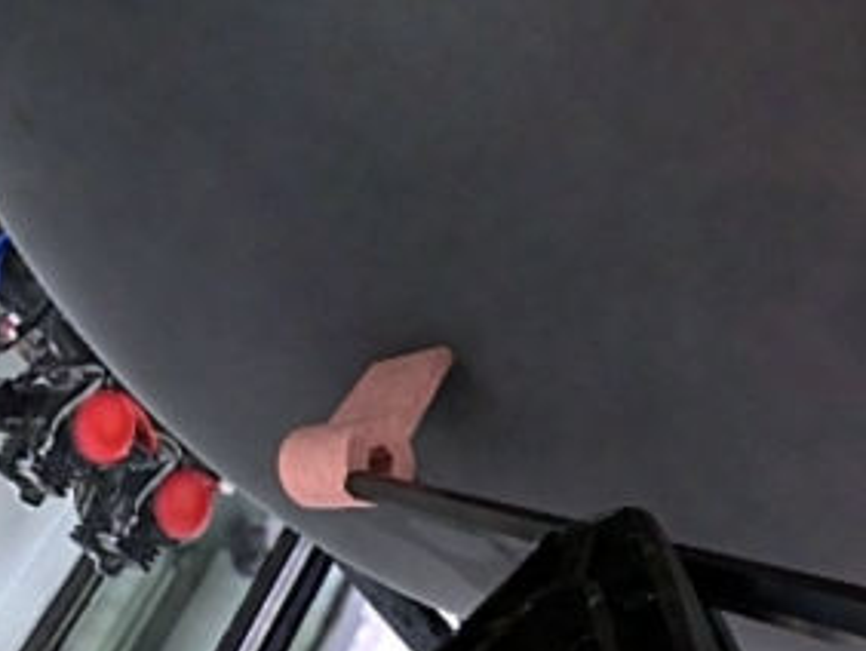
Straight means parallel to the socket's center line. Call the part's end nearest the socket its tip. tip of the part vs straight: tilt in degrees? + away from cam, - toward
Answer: +14°

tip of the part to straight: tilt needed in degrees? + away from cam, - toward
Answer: -14°

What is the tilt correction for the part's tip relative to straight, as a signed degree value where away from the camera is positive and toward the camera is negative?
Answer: -14°

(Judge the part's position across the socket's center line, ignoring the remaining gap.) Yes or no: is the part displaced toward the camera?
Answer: Yes

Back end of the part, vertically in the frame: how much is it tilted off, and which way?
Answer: 7°, down

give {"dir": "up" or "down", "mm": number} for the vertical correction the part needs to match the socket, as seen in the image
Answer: {"dir": "up", "mm": 3.9}
